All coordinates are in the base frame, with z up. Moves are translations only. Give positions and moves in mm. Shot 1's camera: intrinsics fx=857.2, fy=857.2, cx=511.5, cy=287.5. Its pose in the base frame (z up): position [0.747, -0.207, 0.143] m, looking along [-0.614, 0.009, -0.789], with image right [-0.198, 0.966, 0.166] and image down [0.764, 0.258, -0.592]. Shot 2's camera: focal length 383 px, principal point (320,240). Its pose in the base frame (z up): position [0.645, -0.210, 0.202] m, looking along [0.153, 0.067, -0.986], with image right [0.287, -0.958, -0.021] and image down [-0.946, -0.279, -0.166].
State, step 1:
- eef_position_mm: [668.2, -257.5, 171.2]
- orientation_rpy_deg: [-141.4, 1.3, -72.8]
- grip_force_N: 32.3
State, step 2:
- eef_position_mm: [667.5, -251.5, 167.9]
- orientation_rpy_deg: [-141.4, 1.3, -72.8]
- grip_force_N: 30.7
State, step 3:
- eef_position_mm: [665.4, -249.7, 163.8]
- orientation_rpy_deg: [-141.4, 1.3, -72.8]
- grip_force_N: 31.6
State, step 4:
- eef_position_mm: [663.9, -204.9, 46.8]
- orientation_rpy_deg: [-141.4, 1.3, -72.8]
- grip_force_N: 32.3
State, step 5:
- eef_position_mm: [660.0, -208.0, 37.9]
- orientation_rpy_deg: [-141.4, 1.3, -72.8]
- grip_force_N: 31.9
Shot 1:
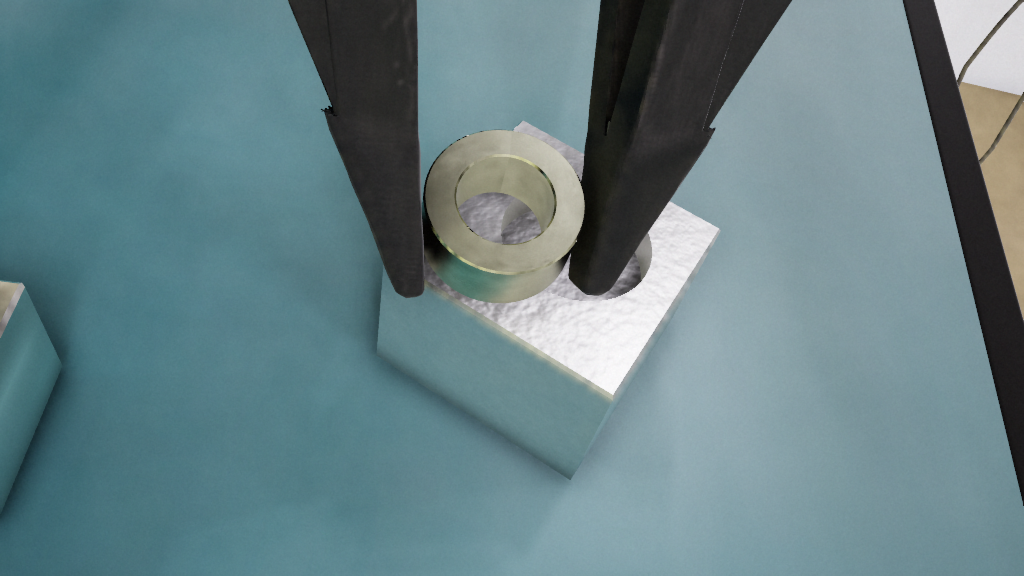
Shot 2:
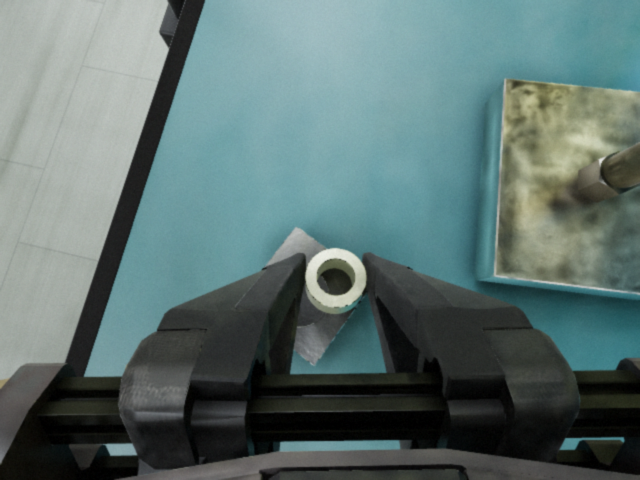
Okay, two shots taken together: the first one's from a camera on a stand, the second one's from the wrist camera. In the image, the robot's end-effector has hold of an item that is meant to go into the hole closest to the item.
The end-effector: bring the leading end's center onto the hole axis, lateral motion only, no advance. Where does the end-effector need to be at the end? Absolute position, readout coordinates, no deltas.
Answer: [651.1, -194.1, 37.9]

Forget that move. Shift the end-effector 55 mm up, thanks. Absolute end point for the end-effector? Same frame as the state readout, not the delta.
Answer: [660.0, -208.0, 92.9]

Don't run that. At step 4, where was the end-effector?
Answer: [663.9, -204.9, 46.8]
